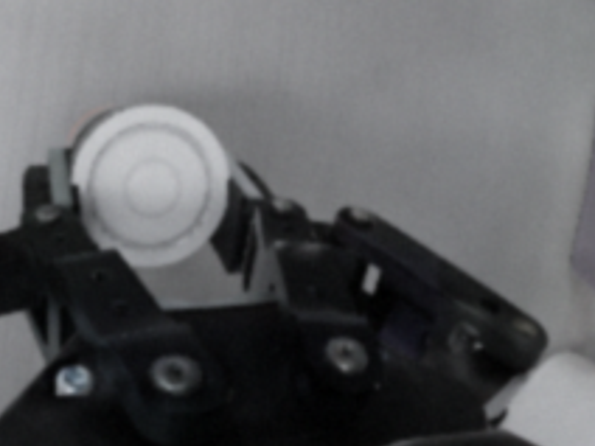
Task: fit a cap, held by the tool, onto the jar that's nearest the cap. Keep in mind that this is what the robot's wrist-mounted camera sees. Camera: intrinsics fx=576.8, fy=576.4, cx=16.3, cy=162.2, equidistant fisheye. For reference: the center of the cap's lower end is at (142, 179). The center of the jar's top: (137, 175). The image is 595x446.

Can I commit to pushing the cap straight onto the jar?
No. Swing the cap's back end 3° to the left and 2° toward the top of the picture, pivoting on its leading end. Then push it straight on.
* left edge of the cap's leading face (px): (66, 179)
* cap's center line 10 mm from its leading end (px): (150, 186)
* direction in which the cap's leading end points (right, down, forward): [0.02, -0.14, 0.99]
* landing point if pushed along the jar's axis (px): (137, 175)
